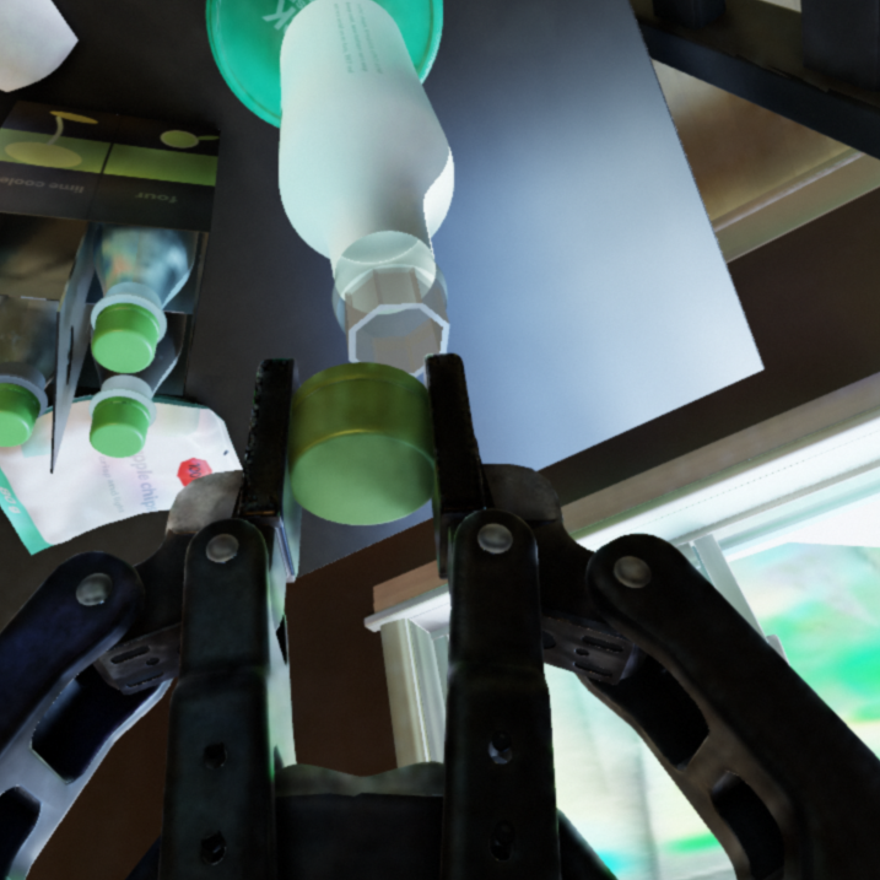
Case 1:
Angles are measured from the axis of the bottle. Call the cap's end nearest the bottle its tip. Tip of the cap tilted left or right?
Right
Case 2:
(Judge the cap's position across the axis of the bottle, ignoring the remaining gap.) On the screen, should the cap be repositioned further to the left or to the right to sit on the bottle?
It should be repositioned further to the right.
